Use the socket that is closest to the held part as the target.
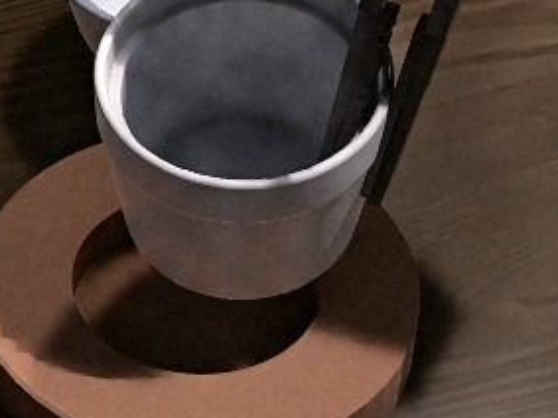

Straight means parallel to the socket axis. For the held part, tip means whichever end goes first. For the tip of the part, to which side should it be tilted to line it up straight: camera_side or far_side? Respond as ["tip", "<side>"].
["tip", "camera_side"]
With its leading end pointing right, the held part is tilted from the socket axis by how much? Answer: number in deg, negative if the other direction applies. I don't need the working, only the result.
+2
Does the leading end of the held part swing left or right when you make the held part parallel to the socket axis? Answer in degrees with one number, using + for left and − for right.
+2
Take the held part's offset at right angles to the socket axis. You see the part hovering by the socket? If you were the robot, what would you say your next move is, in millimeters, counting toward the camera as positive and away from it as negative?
+14 mm
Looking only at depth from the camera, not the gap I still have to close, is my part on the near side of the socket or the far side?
It's on the far side.
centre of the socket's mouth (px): [196, 279]
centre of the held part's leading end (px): [240, 208]
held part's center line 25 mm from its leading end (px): [241, 158]
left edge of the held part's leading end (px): [127, 203]
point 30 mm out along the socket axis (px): [200, 210]
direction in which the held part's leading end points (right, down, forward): [0.06, 0.59, 0.80]
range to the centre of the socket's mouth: 67.9 cm
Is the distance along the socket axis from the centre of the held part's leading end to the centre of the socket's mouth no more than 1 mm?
no
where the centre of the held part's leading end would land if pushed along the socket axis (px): [237, 249]
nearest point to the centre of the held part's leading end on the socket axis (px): [199, 239]
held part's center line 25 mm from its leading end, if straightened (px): [245, 149]
